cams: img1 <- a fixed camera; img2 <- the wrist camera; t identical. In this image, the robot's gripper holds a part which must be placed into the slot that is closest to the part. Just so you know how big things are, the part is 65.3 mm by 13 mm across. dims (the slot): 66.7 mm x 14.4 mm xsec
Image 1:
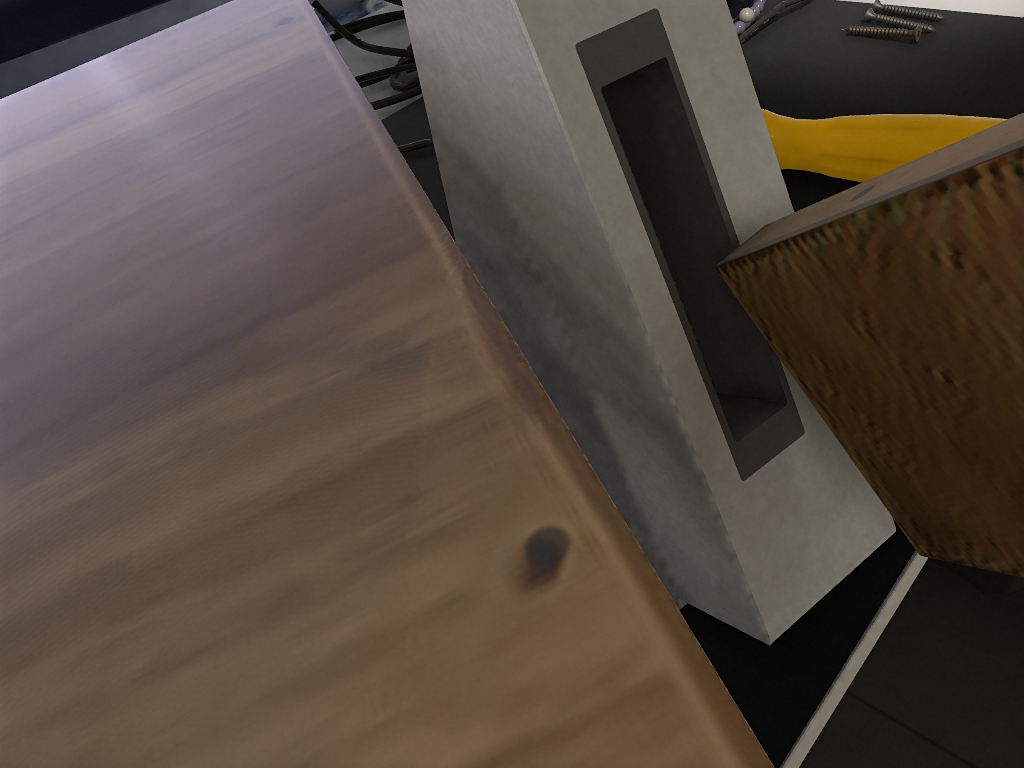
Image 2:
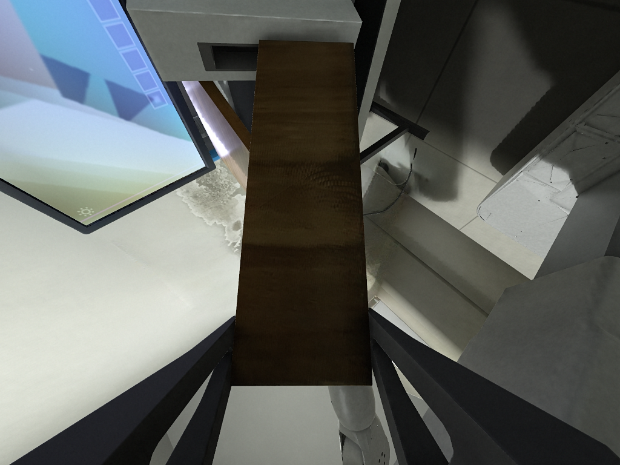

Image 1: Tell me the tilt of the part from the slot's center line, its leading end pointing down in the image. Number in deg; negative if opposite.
8
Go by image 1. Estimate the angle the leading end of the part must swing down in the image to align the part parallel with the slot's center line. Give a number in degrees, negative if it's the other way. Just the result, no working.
-8
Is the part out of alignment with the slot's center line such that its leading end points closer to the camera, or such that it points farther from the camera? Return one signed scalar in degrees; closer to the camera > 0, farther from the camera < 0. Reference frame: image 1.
-13
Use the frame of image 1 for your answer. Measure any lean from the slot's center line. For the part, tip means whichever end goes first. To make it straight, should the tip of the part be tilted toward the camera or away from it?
The tip should be tilted 13° toward the camera.
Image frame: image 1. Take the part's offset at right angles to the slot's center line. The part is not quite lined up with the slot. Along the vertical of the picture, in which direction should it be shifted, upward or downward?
Upward
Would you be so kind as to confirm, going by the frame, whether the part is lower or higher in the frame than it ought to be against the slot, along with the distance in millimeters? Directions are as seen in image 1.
Lower, 22.3 mm
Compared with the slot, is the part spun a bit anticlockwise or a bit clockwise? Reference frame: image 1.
anticlockwise
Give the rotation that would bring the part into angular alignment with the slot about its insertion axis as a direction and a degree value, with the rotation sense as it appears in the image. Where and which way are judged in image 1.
clockwise 8 deg
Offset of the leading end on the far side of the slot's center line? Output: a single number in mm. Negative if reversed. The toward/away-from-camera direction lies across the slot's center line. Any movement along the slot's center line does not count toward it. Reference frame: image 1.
25.3
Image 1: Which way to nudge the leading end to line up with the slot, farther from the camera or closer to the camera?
Closer
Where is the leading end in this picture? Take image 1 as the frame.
(843,393)
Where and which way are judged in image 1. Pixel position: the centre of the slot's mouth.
(702,260)
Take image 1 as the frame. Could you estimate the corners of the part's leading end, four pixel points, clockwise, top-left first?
(713,267), (764,224), (964,510), (919,556)
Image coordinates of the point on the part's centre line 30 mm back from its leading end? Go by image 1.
(979,384)
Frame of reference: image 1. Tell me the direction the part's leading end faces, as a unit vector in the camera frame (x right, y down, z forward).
[-0.25, 0.05, 0.97]
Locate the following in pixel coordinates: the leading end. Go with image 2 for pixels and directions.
(306,51)
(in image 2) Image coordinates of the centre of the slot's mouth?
(260,58)
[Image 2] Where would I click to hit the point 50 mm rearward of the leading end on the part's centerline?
(305,109)
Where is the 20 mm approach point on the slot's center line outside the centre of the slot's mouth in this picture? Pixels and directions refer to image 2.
(265,76)
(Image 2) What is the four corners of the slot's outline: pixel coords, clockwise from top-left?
(209,45), (304,47), (302,68), (215,68)
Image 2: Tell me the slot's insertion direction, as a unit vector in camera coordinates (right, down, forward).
[-0.24, -0.92, 0.30]
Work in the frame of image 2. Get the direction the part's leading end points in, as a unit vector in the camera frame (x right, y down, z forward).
[0.01, -0.97, 0.23]
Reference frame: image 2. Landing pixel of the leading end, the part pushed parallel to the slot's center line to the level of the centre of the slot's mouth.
(303,41)
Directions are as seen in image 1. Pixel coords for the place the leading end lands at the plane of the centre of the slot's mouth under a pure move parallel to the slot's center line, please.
(798,387)
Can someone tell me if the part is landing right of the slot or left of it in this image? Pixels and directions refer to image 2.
It's landing right of it.
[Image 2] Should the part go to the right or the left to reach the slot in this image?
The left
